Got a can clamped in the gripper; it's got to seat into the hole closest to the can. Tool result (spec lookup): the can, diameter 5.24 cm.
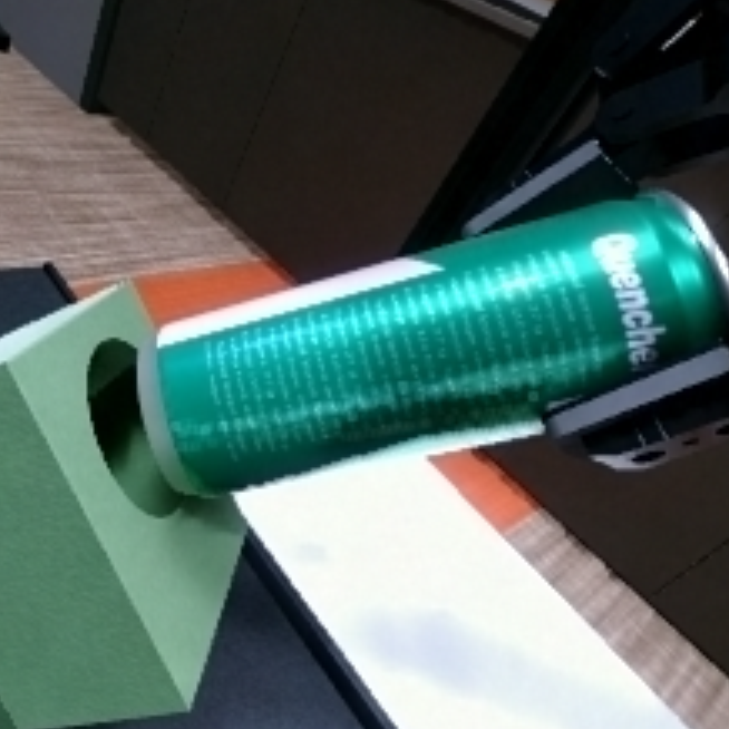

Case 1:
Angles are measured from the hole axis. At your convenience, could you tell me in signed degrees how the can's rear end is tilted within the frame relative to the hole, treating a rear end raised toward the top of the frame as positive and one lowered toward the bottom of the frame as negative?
-5°
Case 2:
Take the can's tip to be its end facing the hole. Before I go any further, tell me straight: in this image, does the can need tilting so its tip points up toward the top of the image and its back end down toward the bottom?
No
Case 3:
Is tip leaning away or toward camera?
toward
